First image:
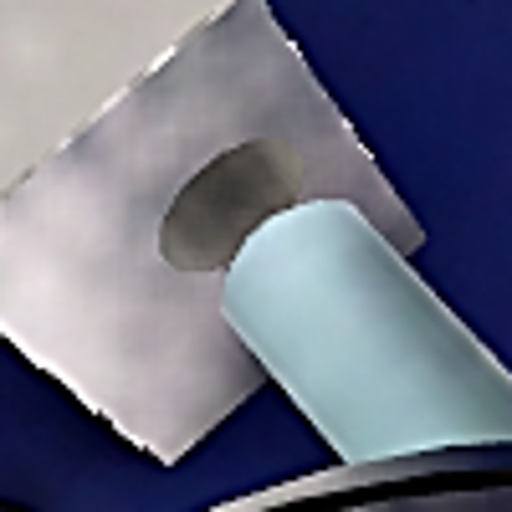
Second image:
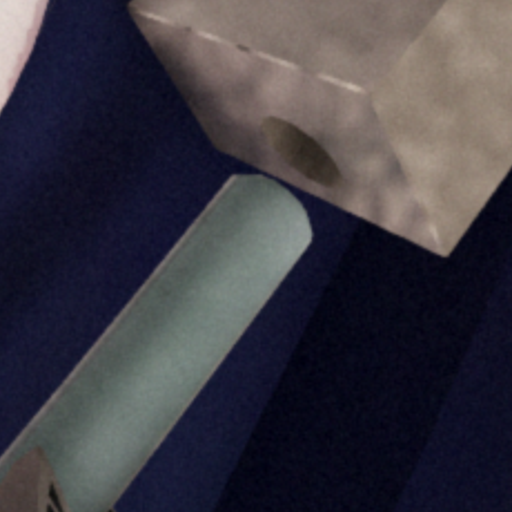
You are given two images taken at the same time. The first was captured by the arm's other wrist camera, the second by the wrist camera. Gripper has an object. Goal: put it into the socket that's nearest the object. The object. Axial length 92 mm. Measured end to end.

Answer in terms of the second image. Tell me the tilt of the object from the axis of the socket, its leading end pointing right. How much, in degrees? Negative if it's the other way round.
-1
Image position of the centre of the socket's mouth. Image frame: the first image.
[233, 207]
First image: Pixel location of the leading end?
[280, 249]
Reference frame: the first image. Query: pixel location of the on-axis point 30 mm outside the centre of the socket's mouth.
[400, 397]
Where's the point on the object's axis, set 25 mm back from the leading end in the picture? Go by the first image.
[421, 413]
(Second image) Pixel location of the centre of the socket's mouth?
[301, 152]
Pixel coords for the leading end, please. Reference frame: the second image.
[280, 197]
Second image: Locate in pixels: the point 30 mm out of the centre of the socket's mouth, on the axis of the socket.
[195, 279]
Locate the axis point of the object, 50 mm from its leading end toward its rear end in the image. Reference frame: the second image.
[93, 434]
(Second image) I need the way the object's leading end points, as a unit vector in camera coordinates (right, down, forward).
[0.62, -0.68, 0.39]
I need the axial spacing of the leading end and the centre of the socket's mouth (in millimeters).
9.3 mm
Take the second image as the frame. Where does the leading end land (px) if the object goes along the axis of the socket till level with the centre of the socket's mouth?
[311, 159]
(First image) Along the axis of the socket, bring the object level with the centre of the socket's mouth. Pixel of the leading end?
[231, 193]
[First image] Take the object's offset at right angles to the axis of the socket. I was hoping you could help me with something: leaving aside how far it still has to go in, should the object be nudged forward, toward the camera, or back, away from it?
back
